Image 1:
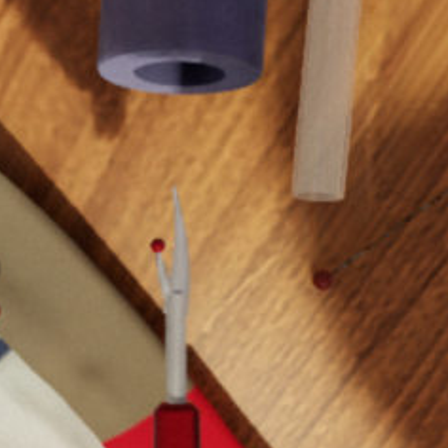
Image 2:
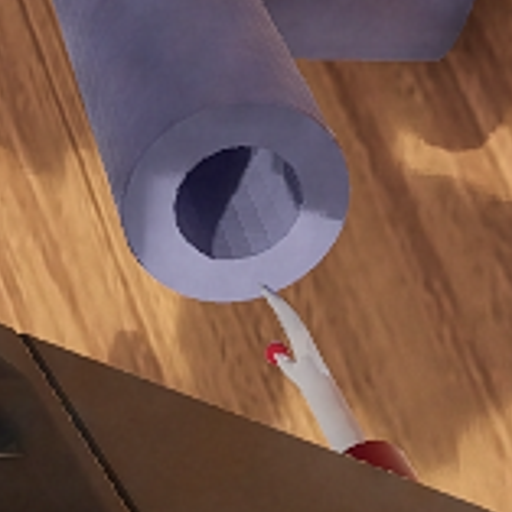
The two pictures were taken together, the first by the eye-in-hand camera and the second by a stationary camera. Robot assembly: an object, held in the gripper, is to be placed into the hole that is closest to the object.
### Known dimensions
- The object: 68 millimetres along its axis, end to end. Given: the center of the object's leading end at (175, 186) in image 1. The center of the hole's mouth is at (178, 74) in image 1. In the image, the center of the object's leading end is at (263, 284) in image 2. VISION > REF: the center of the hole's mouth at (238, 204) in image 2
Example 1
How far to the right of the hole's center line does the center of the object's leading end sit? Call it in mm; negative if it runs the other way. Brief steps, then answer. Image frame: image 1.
Leading end at (175, 186), hole at (178, 74)
Gap along the axis ≈ 14.4 mm
Pushed straight in, it lands at (182, 72)
Its miss has a component of 3.6 px to the right
Scale that way ≈ 7.89 px/mm
Offset = 3.6 / 7.89 = 0.5 mm
=> 0.5

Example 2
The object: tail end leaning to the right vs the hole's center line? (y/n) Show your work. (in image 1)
Leading end at (175, 186)
30 mm back along its center line: (178, 420)
If it were straight, that would be at (161, 421)
The difference has a component of 16.9 px to the right
At about 7.87 px/mm, that's 16.9 / 7.87 = 2.1 mm
Its tail end leans asin(2.1 / 30) = 4° that way, so its leading end points to the left
=> yes

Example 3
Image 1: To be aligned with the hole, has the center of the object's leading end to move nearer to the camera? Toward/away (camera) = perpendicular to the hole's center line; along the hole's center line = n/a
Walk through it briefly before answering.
Image 1: leading end at (175, 186), hole at (178, 74)
Image 2: leading end at (263, 284), hole at (238, 204)
Let g be the gap along the axis, d the offset away from image 1's camera, and s the offset to the right in image 1
s ≈ 0.5 mm
In image 1 it looks 13.7 mm out along the axis: 0.96 g + 0.26 d = 13.7
In image 2 it looks -0.6 mm across the axis (right is positive): 0.86 d + 0.5 s = -0.6
Solving: g = 14.5 mm, d = -1.0 mm
=> no

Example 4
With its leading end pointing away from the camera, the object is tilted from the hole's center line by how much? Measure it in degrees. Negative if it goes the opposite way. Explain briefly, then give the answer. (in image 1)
If it were straight, the object would be seen about 82° from end-on
It's seen about 84° from end-on
Its tail end leans 84 - 82 = 2° further from the camera, so its leading end points nearer to the camera
=> -2
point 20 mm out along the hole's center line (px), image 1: (169, 230)
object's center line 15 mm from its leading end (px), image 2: (314, 375)
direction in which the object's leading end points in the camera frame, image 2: [-0.23, -0.44, 0.87]
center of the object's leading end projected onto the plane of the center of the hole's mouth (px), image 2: (228, 199)

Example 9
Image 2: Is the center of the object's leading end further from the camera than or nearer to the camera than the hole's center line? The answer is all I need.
nearer
